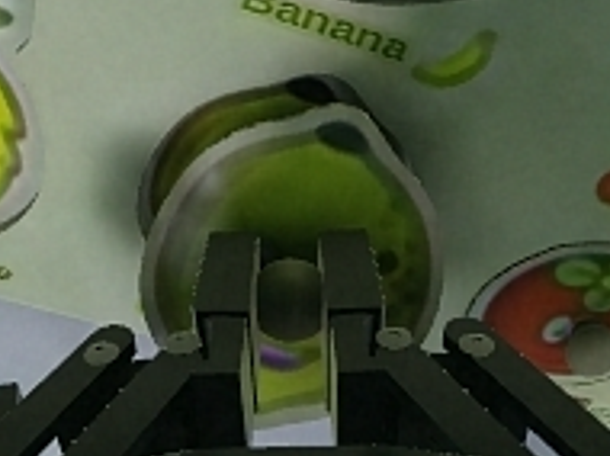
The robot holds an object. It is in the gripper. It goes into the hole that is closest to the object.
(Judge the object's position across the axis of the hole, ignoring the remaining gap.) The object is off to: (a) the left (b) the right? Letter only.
b
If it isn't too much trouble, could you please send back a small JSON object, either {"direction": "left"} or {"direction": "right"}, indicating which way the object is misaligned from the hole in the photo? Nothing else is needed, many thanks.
{"direction": "right"}
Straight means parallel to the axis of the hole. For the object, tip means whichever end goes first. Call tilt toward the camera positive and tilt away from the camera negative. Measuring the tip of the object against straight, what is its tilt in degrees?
-25.2°
